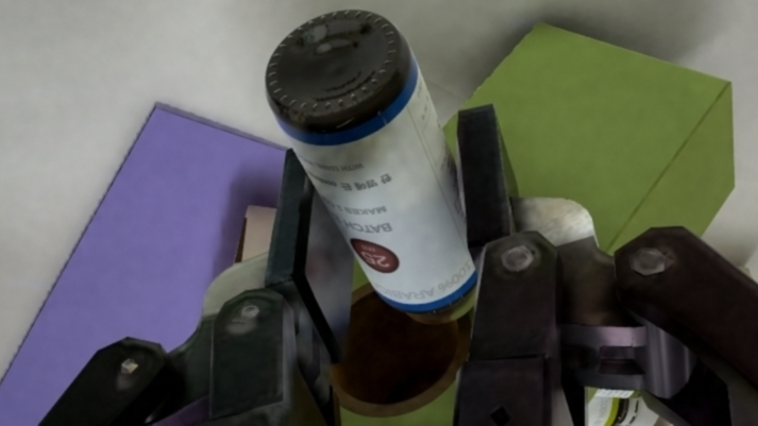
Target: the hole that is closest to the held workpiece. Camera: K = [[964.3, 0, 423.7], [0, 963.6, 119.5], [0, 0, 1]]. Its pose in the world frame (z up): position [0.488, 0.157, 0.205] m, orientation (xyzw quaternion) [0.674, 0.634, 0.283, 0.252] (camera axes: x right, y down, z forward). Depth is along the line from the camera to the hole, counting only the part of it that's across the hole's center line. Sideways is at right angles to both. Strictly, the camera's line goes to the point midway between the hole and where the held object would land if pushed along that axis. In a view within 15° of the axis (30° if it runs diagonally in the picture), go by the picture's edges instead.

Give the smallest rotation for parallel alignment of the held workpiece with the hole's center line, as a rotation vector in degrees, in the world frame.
[1, -4, -1]

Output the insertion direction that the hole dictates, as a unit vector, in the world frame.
[0.98, 0.21, 0.00]

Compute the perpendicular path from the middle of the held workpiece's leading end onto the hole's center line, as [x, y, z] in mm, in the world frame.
[2.6, -12.4, 5.8]

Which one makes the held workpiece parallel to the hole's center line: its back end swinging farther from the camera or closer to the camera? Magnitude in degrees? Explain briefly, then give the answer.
If it were straight, the held workpiece would be seen about 37° from end-on
It's seen about 33° from end-on
Its back end leans 37 - 33 = 4° closer to the camera, so its leading end points farther from the camera
So: 4° farther

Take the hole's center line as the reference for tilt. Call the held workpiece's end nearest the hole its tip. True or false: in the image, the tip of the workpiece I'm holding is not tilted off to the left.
True

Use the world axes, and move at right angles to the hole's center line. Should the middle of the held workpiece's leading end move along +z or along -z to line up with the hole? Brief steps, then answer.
Move right ≈ -13.9 mm, along [-0.20, 0.93, -0.30]
Move farther from the camera ≈ -1.8 mm, along [0.06, -0.29, -0.95]
z: -13.9 × -0.3 + -1.8 × -0.95 = 5.9 mm
So: +z

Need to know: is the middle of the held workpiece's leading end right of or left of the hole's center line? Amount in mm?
13.9 mm right

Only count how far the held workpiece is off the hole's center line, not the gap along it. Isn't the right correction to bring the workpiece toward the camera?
Yes

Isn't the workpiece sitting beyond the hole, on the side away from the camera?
Yes

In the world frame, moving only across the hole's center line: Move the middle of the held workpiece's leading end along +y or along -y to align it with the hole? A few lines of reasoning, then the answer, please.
Move right ≈ -13.9 mm, along [-0.20, 0.93, -0.30]
Move farther from the camera ≈ -1.8 mm, along [0.06, -0.29, -0.95]
y: -13.9 × 0.93 + -1.8 × -0.29 = -12.4 mm
So: -y
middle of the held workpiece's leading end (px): (439, 284)
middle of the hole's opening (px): (392, 341)
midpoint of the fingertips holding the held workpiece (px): (396, 163)
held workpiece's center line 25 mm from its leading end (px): (408, 219)
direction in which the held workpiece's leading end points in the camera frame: [0.25, 0.63, 0.74]
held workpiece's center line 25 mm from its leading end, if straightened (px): (409, 210)
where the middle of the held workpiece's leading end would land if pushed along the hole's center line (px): (448, 307)
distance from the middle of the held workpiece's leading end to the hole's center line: 14.0 mm
